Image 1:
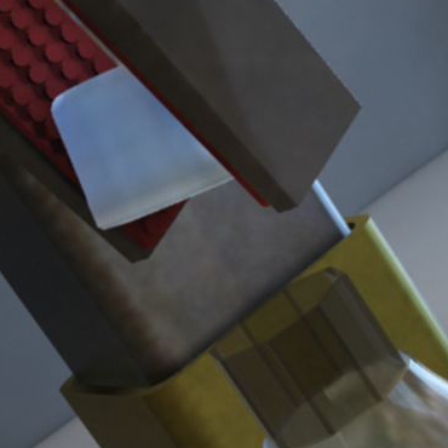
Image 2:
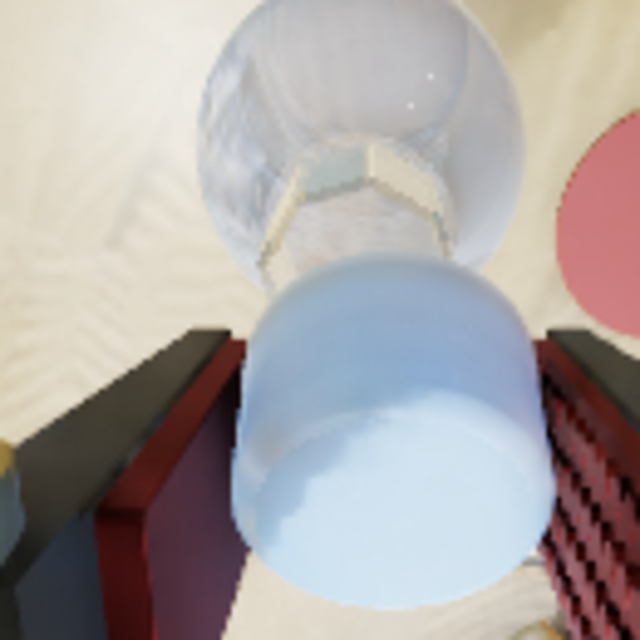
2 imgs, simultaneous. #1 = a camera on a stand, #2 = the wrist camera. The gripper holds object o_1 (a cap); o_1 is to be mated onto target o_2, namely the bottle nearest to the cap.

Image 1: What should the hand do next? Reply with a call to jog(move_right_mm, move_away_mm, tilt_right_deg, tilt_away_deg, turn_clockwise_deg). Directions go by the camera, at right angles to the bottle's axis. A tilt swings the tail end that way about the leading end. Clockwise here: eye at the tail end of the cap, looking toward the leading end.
jog(0.6, -4.2, -11, -8, 0)
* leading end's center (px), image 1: [192, 194]
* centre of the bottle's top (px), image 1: [276, 313]
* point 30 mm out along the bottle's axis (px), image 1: [173, 159]
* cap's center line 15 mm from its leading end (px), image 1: [155, 107]
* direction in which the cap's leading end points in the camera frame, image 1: [0.38, 0.92, 0.11]
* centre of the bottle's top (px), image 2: [358, 279]
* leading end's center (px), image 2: [390, 370]
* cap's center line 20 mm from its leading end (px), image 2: [393, 502]
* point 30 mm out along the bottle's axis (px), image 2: [355, 382]
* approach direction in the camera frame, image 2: [-0.02, -0.55, 0.83]
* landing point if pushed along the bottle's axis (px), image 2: [387, 293]
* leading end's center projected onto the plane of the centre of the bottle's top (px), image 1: [269, 310]
